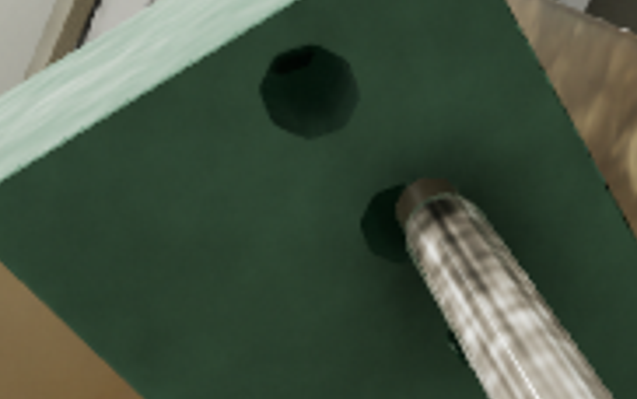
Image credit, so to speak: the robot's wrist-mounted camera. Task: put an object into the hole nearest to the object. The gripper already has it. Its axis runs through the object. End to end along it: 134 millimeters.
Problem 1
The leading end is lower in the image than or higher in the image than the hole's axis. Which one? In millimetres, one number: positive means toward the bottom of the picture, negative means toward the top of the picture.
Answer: -3.3
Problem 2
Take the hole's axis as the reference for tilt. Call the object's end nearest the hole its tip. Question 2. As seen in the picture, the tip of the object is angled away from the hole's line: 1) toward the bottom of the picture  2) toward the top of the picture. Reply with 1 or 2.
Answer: 2
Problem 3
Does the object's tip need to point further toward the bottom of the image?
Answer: Yes
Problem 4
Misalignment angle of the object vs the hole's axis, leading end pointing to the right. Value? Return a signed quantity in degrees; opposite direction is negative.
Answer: -4
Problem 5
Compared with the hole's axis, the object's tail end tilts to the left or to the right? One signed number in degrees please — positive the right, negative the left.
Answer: 4
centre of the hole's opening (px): (404, 224)
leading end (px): (425, 200)
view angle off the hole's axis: 25 deg
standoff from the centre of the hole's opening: 1.1 mm
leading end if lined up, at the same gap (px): (406, 227)
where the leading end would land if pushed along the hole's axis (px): (423, 197)
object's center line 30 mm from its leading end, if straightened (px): (491, 299)
